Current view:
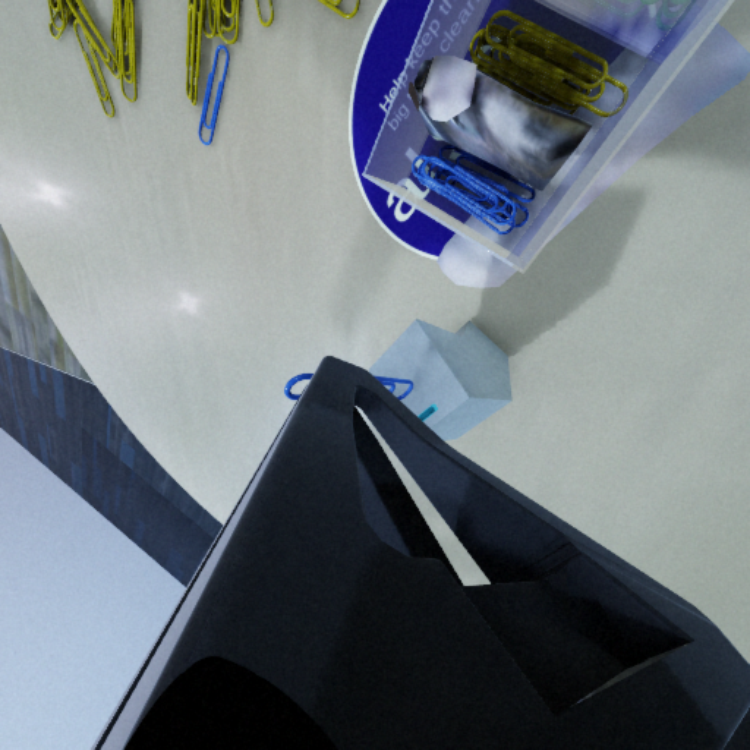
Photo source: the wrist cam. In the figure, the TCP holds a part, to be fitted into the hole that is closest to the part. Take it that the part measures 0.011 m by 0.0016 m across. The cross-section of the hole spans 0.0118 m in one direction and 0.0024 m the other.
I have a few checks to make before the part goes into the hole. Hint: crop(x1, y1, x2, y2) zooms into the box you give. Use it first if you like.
crop(340, 330, 490, 480)
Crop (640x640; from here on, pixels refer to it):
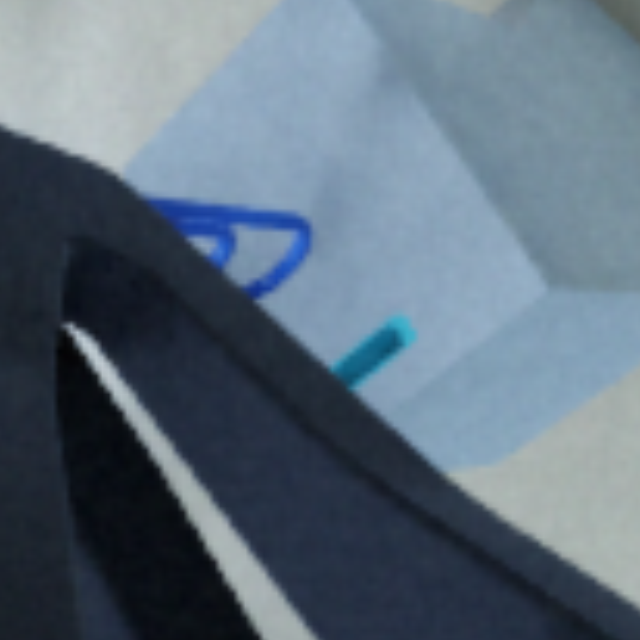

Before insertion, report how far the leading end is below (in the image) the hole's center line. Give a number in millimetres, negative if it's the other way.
-9

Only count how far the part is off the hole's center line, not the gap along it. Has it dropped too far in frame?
No

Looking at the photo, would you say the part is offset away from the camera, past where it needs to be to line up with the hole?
Yes

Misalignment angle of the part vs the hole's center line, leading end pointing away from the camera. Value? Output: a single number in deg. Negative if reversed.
0

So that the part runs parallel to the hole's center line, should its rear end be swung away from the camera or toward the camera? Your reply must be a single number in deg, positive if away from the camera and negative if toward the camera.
0
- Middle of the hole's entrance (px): (351, 370)
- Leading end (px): (295, 263)
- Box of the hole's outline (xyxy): [304, 325, 402, 413]
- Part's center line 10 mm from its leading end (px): (222, 258)
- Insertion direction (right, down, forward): [0.68, 0.09, 0.72]
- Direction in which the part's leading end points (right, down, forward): [0.68, 0.08, 0.73]
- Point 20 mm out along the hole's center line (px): (199, 374)
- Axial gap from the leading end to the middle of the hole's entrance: 3 mm
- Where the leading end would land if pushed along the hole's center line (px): (312, 264)
